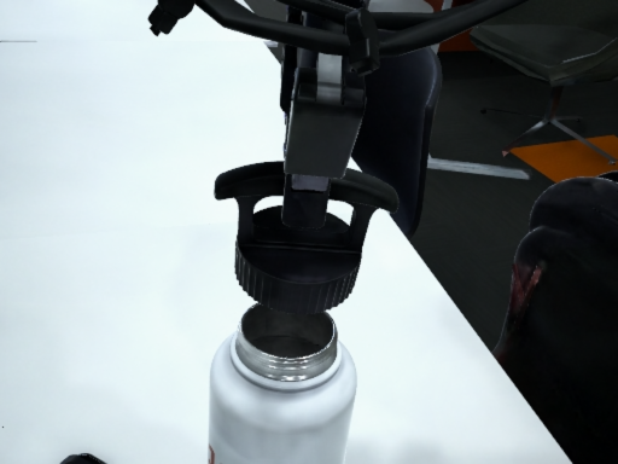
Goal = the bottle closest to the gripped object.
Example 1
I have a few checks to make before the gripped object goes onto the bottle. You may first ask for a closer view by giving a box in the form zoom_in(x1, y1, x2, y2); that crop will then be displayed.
zoom_in(150, 190, 390, 430)
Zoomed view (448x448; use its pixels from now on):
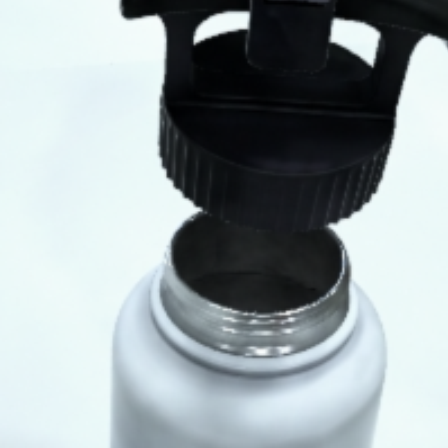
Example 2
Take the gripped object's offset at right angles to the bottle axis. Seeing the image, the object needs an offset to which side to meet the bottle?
The left
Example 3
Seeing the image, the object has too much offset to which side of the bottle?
The right
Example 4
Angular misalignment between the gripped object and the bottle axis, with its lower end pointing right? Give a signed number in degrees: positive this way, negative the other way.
-3
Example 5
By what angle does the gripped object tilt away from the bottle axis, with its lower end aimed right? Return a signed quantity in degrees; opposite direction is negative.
-3
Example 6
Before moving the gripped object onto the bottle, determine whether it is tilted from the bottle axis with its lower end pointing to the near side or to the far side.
Far side
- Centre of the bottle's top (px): [258, 254]
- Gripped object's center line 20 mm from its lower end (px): [279, 102]
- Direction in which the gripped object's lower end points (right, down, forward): [-0.13, 0.79, 0.60]
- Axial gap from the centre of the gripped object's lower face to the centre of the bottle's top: 38.2 mm
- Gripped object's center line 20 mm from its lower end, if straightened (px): [276, 98]
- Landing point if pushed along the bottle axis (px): [262, 253]
